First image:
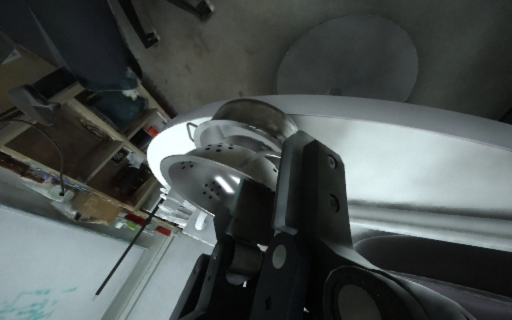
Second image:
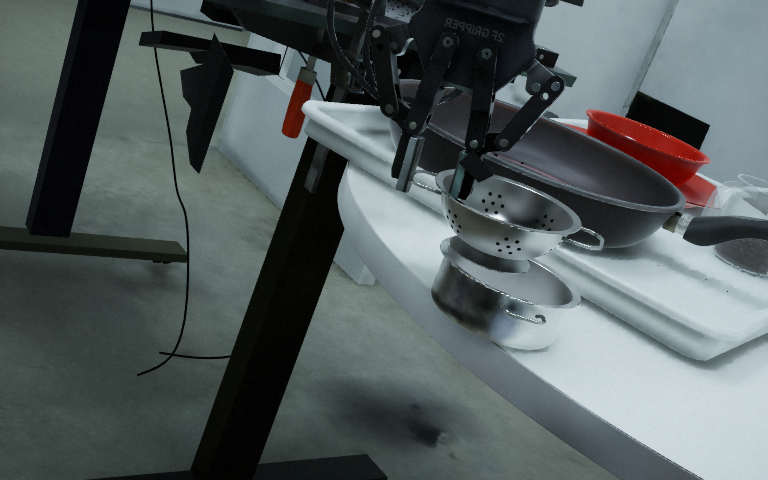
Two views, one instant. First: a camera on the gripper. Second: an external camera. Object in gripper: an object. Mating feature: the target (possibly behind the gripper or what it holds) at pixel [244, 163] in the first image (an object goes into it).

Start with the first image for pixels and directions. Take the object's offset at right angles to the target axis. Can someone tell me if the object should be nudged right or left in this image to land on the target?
It should be nudged left.

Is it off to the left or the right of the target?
right

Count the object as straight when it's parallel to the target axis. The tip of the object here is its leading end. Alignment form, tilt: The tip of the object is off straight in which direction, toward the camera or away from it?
The tip is off straight by 3.5° away from the camera.

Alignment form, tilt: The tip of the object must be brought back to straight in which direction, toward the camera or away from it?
The tip must be brought back 3.5° toward the camera.

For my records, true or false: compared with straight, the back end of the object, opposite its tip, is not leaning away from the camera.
True

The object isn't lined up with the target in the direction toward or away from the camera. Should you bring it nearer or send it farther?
Farther
